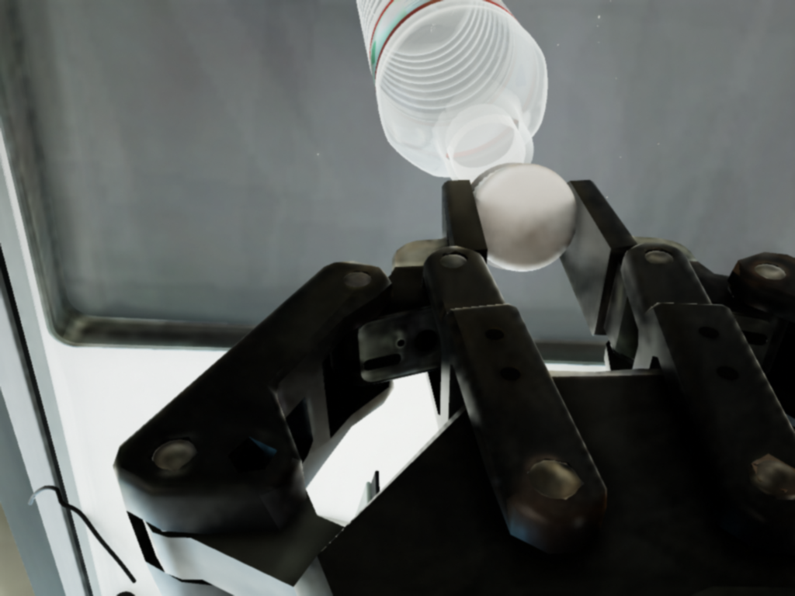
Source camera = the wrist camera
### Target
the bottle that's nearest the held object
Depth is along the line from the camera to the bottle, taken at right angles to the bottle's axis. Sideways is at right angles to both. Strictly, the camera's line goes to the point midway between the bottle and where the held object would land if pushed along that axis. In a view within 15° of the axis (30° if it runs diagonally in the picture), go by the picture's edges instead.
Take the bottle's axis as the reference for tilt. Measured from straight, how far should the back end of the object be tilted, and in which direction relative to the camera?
30°, away from the camera
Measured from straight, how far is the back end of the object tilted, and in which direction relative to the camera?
30°, toward the camera
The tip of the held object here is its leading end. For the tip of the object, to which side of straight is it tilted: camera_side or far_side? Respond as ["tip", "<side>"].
["tip", "far_side"]
